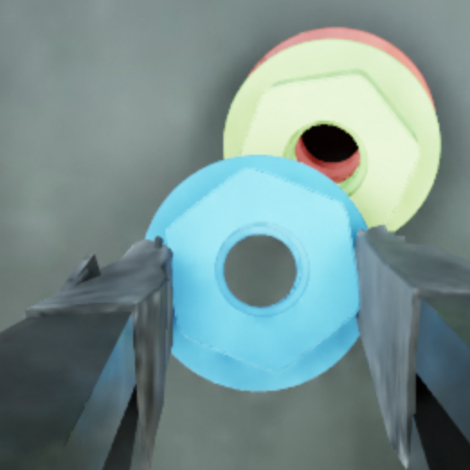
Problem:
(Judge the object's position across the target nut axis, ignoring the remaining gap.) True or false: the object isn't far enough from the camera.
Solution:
False
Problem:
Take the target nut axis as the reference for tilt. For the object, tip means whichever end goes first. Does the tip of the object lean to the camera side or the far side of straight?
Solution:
It leans to the far side, by 21.7°.
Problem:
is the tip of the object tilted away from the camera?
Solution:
yes
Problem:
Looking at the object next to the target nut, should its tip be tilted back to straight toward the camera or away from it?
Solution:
Its tip should be tilted back toward the camera.
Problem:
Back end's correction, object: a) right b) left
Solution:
b
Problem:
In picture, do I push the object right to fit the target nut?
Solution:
Yes
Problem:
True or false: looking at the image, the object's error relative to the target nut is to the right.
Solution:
False
